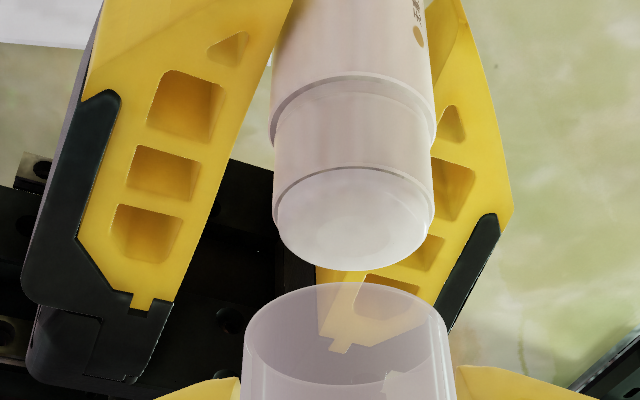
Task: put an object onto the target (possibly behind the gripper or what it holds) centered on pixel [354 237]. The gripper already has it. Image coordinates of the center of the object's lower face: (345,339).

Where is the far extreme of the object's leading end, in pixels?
(347,387)

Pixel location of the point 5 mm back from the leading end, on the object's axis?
(346,374)

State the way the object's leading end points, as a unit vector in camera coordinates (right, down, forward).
[-0.01, -0.75, 0.66]

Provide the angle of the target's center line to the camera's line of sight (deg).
56 degrees

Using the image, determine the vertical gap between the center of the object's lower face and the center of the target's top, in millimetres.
14 mm

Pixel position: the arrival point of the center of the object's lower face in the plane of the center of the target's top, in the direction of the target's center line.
(342,245)

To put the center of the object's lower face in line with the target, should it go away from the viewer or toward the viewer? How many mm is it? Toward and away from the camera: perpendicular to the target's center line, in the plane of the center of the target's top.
toward, 2 mm

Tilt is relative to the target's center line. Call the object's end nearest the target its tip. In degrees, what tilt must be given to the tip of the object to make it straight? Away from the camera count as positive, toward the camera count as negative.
-5°

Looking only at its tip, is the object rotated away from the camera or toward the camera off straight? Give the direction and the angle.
Away from the camera, 5°

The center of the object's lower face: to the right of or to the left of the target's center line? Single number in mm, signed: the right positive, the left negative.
-2
